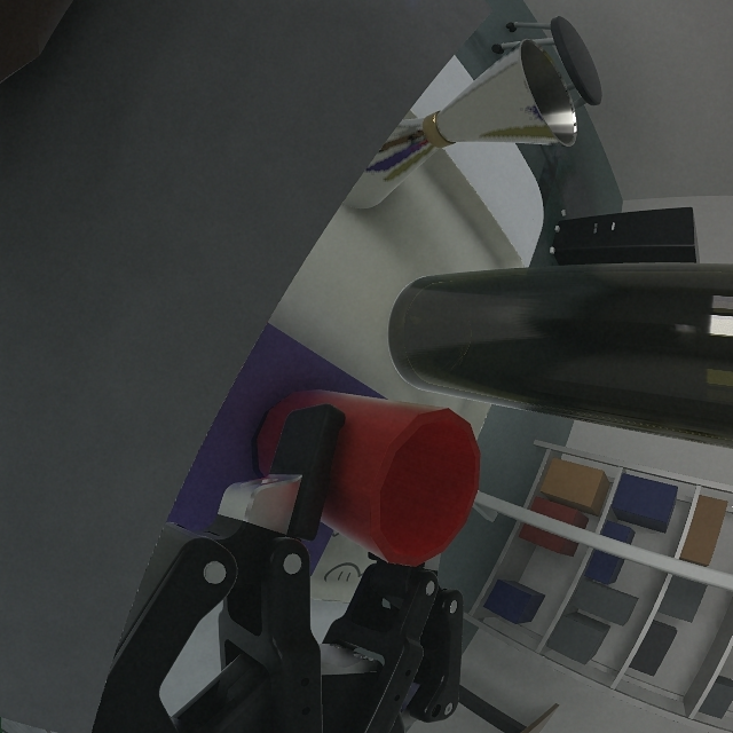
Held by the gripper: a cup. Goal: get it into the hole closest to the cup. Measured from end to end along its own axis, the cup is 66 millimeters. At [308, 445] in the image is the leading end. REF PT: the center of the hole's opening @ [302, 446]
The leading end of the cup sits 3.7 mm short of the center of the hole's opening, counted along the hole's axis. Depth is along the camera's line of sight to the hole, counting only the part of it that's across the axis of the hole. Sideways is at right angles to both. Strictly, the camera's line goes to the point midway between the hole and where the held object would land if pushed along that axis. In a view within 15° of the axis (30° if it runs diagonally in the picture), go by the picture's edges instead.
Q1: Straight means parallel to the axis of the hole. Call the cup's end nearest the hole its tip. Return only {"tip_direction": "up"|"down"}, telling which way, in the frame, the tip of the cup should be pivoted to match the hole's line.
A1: {"tip_direction": "up"}
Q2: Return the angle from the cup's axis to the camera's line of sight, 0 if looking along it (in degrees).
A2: 33
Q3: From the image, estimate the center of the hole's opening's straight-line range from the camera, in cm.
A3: 15.7 cm
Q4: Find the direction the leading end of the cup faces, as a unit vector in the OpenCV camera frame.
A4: [-0.63, -0.03, 0.78]
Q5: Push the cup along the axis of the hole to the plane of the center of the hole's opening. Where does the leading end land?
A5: [303, 442]
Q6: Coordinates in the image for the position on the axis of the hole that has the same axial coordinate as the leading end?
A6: [307, 449]
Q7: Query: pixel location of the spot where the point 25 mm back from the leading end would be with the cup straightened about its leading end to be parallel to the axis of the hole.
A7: [343, 464]
